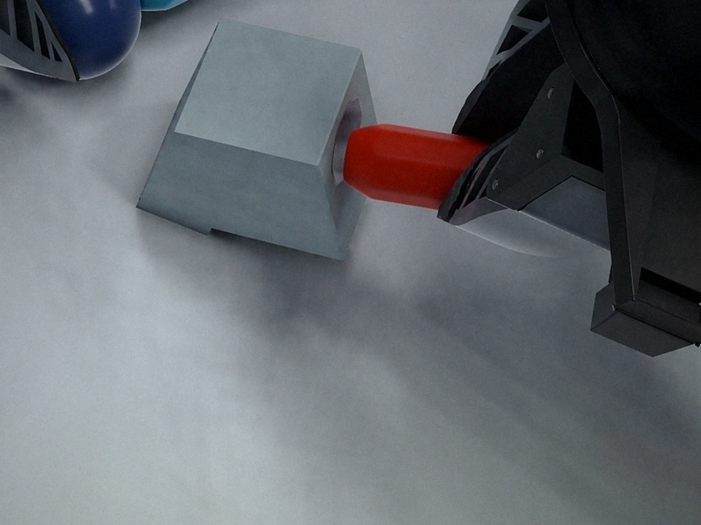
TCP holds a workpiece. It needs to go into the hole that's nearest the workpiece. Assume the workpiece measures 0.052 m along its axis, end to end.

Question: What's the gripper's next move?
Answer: Tilt the workpiece's rear end 4° toward the bottom of the picture and 7° to the near side, pivoting on its leading end. Move the workpiece 3.9 mm toward the top of the picture and 2.3 mm to the far side. Then guide it straight in.
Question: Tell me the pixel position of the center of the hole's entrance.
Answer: [347, 140]
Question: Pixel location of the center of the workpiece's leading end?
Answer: [347, 156]
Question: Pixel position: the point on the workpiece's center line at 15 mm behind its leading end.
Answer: [407, 165]
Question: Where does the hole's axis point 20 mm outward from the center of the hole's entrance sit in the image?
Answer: [423, 157]
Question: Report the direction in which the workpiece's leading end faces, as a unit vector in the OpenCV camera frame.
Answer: [-0.98, -0.17, 0.12]
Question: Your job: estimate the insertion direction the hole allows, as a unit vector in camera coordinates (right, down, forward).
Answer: [-0.94, -0.23, 0.24]
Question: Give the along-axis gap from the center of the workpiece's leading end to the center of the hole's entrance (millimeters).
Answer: 1.7 mm
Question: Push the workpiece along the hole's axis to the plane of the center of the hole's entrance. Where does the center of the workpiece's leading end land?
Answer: [341, 154]
